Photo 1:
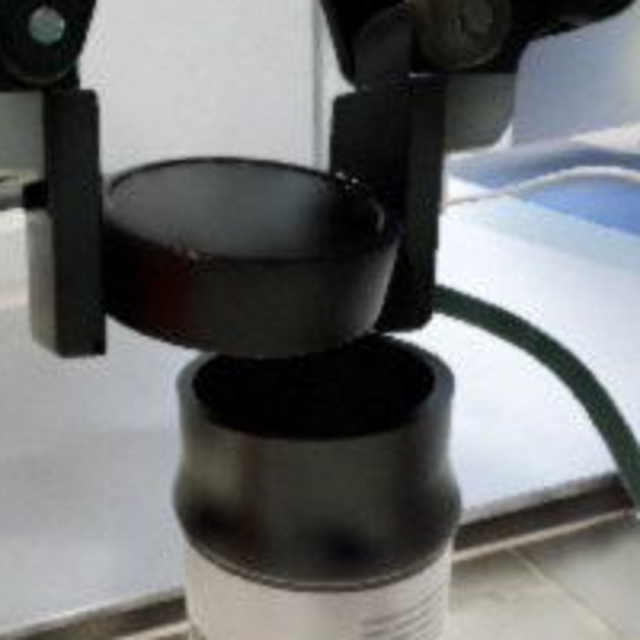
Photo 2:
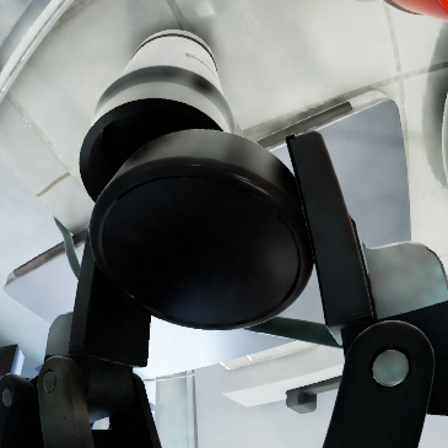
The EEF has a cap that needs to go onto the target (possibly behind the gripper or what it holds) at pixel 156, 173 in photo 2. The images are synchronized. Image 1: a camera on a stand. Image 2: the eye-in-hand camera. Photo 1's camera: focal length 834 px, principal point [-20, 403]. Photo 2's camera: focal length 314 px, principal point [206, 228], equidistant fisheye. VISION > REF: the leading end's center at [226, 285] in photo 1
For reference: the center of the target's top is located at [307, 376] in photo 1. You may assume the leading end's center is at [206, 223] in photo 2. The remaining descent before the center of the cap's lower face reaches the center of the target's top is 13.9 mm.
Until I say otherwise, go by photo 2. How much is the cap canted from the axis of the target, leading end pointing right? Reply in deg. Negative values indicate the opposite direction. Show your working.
Leading end at [206, 223]
10 mm back along its center line: [198, 254]
If it were straight, that would be at [208, 257]
The difference has a component of 9.7 px left
At about 4.96 px/mm, that's 9.7 / 4.96 = 2.0 mm
Its back end leans asin(2.0 / 10) = 12° that way, so its leading end points right
Final answer: 12
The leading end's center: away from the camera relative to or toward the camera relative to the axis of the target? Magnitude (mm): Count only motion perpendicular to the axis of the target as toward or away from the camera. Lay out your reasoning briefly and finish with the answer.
Photo 2: leading end at [206, 223], target at [156, 173]
Photo 1: leading end at [226, 285], target at [307, 376]
Let g be the gap along the axis, d the offset away from photo 2's camera, and s the offset to the right in photo 2
s ≈ 12.4 mm
In photo 2 it looks 9.3 mm out along the axis: 0.56 g + 0.82 d - 0.11 s = 9.3
In photo 1 it looks 14.5 mm out along the axis: 0.9 g + 0.43 d + 0.04 s = 14.5
Solving: g = 13.9 mm, d = 3.5 mm
Final answer: away, 3.5 mm
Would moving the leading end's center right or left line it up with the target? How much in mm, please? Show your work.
Leading end at [206, 223], target at [156, 173]
Gap along the axis ≈ 13.9 mm
Pushed straight on, it lands at [204, 187]
Its miss has a component of 48.7 px right
Scale that way ≈ 3.94 px/mm
Offset = 48.7 / 3.94 = 12.4 mm
Final answer: left, 12.4 mm
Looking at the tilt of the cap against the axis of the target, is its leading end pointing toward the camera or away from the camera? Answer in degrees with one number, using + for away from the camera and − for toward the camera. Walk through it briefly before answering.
Leading end at [206, 223]
10 mm back along its center line: [198, 254]
If it were straight, that would be at [208, 257]
The difference has a component of 2.4 px toward the camera
At about 3.3 px/mm, that's 2.4 / 3.3 = 0.7 mm
Its back end leans asin(0.7 / 10) = 4° that way, so its leading end points away from the camera
Final answer: 4
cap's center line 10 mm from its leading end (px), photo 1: [236, 225]
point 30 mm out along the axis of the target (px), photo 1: [308, 183]
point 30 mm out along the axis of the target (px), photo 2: [143, 268]
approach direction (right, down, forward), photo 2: [-0.04, -0.69, 0.72]
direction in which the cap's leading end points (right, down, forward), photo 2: [0.15, -0.62, 0.77]
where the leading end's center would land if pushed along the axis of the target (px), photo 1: [230, 365]
